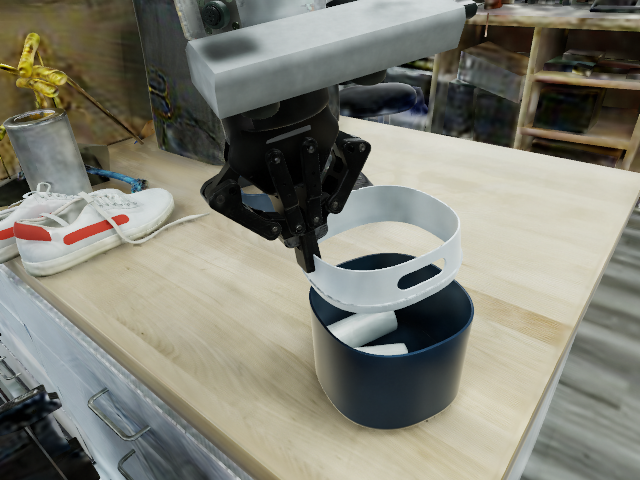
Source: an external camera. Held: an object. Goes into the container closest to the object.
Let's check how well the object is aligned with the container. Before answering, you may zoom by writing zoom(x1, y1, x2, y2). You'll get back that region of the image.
zoom(190, 130, 540, 480)
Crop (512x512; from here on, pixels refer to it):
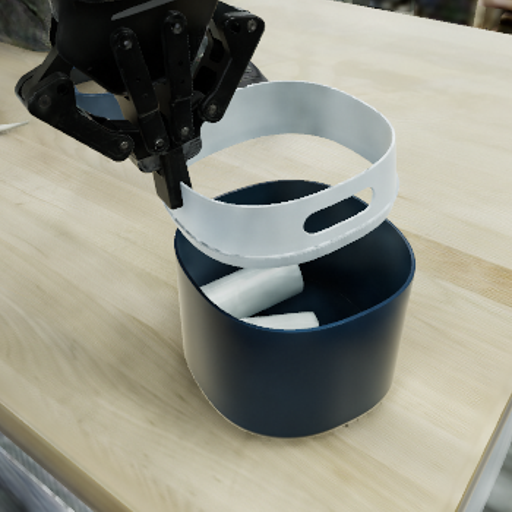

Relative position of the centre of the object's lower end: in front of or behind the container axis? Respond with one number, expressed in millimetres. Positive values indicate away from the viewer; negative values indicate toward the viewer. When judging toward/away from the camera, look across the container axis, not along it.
18.0

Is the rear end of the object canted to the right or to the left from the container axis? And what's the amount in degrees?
left, 6°

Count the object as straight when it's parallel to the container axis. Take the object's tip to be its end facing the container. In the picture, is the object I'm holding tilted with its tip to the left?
No

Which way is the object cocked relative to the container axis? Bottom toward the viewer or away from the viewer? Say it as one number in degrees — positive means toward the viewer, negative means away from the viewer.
-1

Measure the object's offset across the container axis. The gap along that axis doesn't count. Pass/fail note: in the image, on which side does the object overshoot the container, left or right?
Left

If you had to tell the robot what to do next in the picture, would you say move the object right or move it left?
I'd say move it right.
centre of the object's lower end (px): [275, 191]
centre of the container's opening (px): [290, 244]
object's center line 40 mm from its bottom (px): [270, 135]
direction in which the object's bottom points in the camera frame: [0.14, 0.84, 0.53]
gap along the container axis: 25.9 mm
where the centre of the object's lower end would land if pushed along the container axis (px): [274, 225]
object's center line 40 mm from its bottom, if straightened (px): [277, 134]
